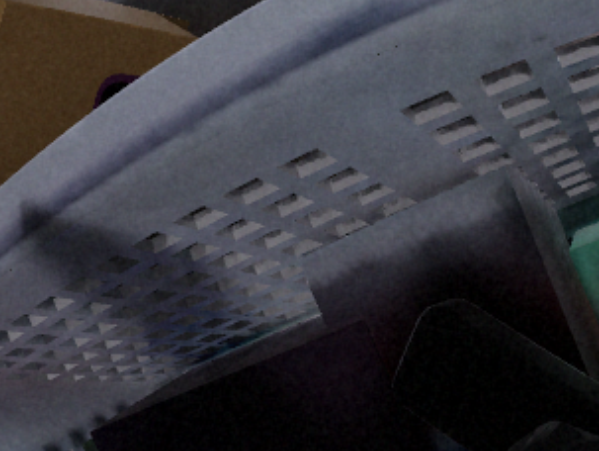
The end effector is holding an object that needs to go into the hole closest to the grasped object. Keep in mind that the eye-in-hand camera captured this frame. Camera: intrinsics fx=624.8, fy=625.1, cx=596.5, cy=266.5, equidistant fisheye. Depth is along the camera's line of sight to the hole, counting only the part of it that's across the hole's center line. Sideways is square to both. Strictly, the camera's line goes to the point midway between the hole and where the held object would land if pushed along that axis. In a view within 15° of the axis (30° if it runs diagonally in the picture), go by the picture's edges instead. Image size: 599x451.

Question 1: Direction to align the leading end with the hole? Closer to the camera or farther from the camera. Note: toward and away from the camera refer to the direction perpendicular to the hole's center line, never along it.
closer
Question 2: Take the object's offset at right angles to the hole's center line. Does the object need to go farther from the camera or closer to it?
Closer to the camera, by 3.2 mm.
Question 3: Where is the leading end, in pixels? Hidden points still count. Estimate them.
(416, 342)
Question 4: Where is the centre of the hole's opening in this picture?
(118, 125)
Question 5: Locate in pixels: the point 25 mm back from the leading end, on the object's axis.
(520, 410)
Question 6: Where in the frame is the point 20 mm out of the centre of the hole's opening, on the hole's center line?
(151, 153)
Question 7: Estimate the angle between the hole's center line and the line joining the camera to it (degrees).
38°
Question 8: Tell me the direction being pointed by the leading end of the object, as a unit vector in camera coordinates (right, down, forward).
[-0.86, -0.49, 0.16]
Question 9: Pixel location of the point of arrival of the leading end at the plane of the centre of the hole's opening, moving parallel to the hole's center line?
(128, 125)
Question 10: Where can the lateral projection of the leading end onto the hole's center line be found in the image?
(407, 346)
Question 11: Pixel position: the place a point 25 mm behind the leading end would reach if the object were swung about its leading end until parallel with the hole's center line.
(521, 410)
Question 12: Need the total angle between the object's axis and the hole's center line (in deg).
0°
